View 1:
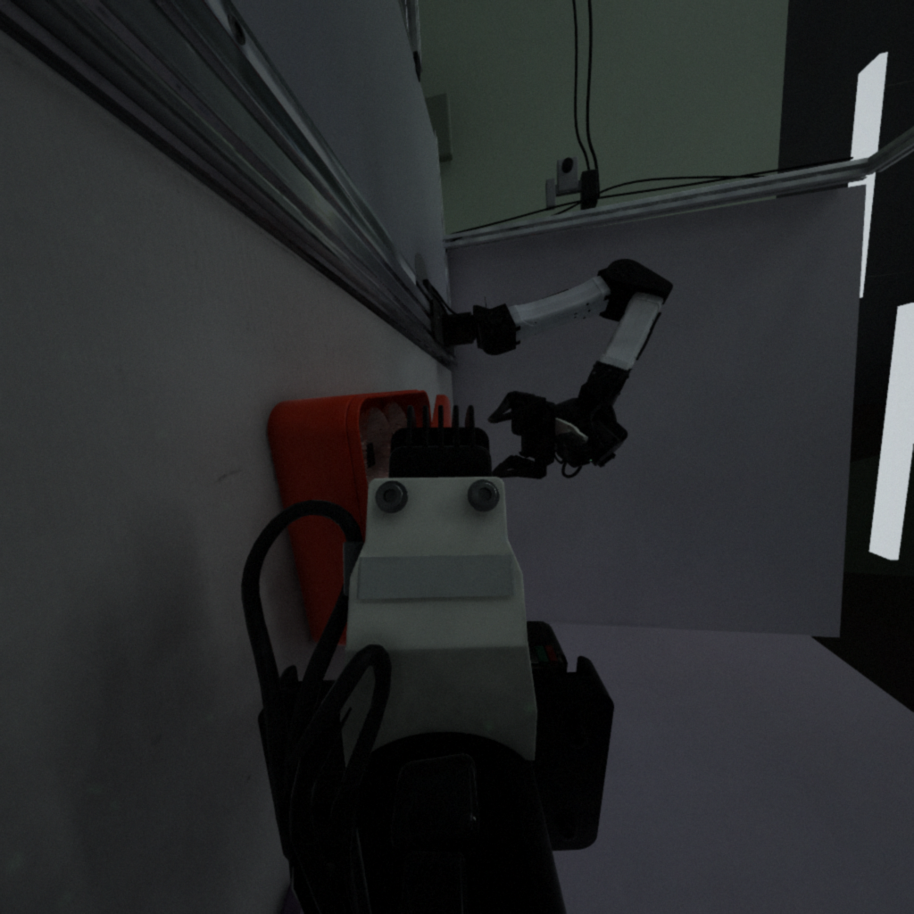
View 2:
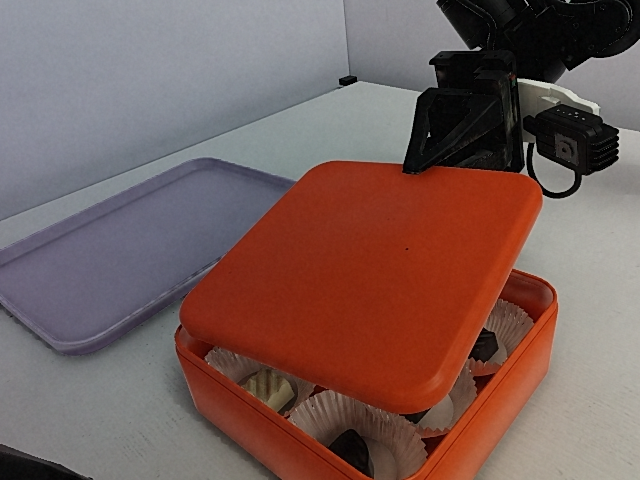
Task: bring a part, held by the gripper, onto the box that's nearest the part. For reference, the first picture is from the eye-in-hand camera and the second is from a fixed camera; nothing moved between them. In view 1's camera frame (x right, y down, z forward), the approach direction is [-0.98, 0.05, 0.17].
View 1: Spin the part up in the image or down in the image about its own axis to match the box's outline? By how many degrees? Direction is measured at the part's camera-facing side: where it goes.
8 degrees up

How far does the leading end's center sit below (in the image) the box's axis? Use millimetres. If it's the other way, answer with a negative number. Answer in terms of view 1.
21.4

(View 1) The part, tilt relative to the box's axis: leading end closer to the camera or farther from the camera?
Closer

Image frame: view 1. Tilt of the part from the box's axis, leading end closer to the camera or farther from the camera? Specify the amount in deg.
11 degrees closer

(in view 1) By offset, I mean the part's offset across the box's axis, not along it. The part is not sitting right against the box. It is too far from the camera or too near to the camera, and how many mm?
Too near to the camera, by 12.4 mm.

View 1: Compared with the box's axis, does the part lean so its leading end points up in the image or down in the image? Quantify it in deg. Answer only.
0 degrees
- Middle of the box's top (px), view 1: (414, 493)
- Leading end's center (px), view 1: (437, 517)
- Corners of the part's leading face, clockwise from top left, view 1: (437, 390), (441, 542), (437, 710), (426, 451)
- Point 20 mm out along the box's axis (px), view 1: (436, 493)
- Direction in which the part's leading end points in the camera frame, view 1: [-1.00, 0.02, -0.03]
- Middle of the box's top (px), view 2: (362, 310)
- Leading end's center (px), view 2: (360, 257)
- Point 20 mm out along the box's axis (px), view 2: (360, 285)
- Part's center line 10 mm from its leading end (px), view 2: (356, 245)
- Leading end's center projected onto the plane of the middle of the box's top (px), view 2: (363, 286)
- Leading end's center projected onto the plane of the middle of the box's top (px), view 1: (410, 517)

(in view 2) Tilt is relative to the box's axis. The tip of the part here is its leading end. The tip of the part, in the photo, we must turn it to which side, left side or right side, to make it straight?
left

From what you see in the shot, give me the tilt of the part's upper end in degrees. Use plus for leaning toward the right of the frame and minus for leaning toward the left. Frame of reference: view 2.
-10°
